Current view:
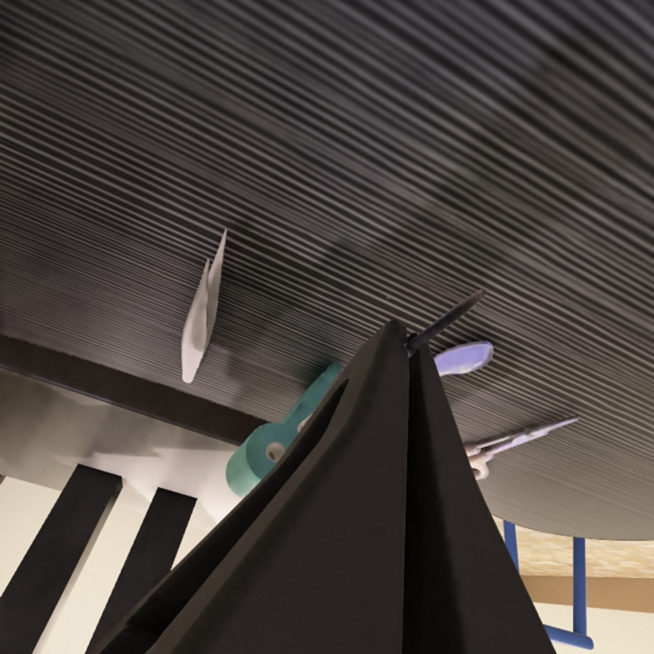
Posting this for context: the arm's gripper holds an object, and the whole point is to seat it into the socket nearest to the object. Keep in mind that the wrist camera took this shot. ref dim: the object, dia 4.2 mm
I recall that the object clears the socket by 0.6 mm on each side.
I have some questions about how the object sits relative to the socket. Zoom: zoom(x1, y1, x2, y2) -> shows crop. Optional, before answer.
zoom(230, 390, 330, 490)
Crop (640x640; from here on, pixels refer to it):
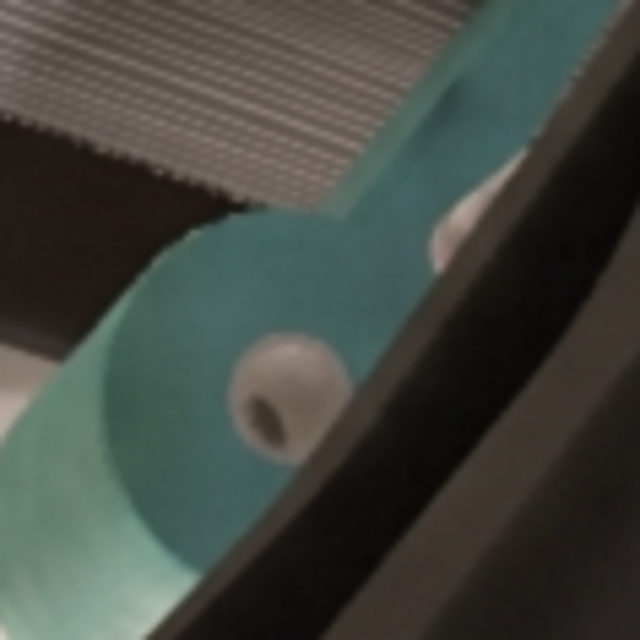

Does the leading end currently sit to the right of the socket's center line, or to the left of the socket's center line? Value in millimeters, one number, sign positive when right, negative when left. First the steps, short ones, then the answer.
Leading end at (470, 254), socket at (291, 397)
Gap along the axis ≈ 22.0 mm
Pushed straight in, it lands at (326, 371)
Its miss has a component of 32.8 px right
Scale that way ≈ 18.3 px/mm
Offset = 32.8 / 18.3 = 1.8 mm
Answer: 1.8

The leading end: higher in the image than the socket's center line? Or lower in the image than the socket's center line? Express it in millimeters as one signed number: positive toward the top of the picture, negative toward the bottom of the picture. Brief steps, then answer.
Leading end at (470, 254), socket at (291, 397)
Gap along the axis ≈ 22.0 mm
Pushed straight in, it lands at (326, 371)
Its miss has a component of 28.7 px toward the top of the picture
Scale that way ≈ 19.49 px/mm
Offset = 28.7 / 19.49 = 1.5 mm
Answer: 1.5

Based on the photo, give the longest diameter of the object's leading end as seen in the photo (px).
94

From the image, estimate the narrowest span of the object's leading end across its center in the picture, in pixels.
84

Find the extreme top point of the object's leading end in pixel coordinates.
(471, 209)

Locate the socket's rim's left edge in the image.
(241, 391)

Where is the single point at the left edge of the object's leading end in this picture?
(426, 249)

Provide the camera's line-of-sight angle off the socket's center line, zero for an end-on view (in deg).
21

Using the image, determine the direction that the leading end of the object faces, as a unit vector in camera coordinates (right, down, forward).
[-0.40, 0.48, 0.78]

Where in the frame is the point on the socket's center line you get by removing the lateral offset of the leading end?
(431, 282)
